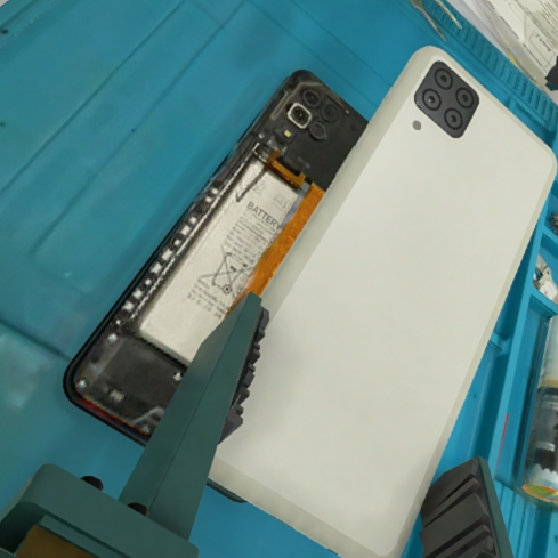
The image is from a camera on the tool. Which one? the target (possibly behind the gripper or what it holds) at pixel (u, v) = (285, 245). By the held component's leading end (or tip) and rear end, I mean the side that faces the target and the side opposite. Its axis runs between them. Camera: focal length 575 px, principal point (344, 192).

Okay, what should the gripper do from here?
Tilt the held component's rear end 4.7° up in the image and 9.3° away from the camera, pivoting on its leading end. Shift the held component 27.9 mm up in the image and 14.0 mm towards the camera. Then guide it straight on.
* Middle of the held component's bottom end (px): (402, 273)
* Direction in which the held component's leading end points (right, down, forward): [-0.45, 0.23, 0.86]
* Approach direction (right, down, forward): [-0.54, 0.35, 0.77]
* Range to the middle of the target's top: 22.5 cm
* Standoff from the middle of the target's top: 38.7 mm
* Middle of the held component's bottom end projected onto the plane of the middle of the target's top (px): (343, 296)
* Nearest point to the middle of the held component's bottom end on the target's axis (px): (337, 213)
